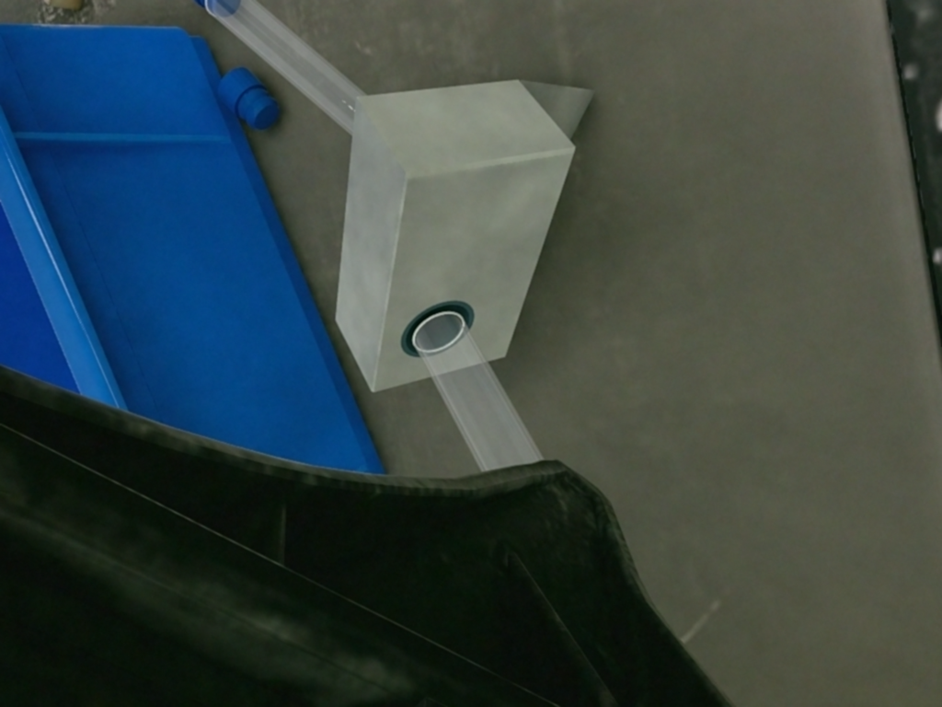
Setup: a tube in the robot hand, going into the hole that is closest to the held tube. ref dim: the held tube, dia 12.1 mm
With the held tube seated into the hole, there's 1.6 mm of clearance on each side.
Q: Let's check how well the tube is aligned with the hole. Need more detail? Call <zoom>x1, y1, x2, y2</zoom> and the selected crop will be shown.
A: <zoom>360, 230, 600, 470</zoom>
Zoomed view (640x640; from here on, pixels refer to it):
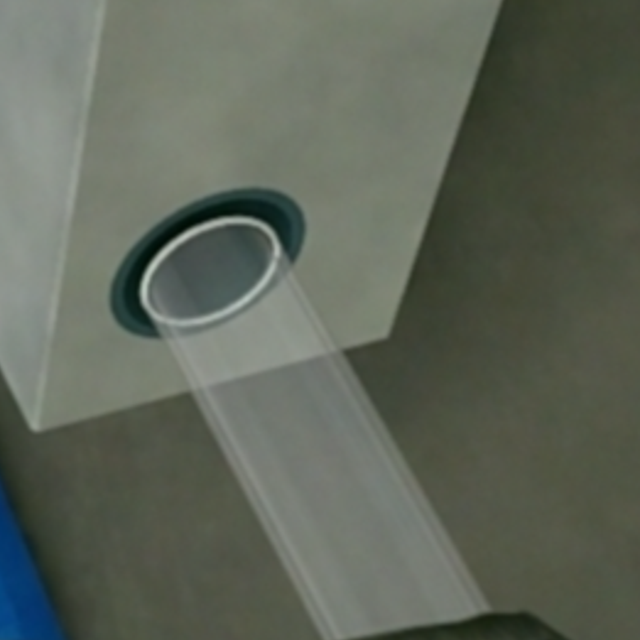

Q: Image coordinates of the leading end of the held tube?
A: (210, 270)

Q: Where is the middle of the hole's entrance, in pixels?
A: (208, 265)

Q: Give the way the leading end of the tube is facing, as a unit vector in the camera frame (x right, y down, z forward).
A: [-0.41, -0.72, 0.56]

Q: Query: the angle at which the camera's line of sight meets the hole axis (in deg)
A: 56 degrees

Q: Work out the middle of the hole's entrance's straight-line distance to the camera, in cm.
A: 17.8 cm

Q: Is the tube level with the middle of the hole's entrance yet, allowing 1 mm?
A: Yes

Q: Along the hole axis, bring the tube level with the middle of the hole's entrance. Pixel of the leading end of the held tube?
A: (205, 263)

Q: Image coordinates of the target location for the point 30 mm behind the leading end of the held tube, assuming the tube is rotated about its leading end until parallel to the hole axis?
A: (380, 559)

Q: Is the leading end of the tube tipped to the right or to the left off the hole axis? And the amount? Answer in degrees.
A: Right, 1 degree

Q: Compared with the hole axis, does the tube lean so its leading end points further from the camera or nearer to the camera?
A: Further

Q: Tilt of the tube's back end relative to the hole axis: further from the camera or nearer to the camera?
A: Nearer

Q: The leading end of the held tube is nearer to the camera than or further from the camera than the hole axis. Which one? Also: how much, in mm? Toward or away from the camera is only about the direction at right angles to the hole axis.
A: Nearer, 0.4 mm
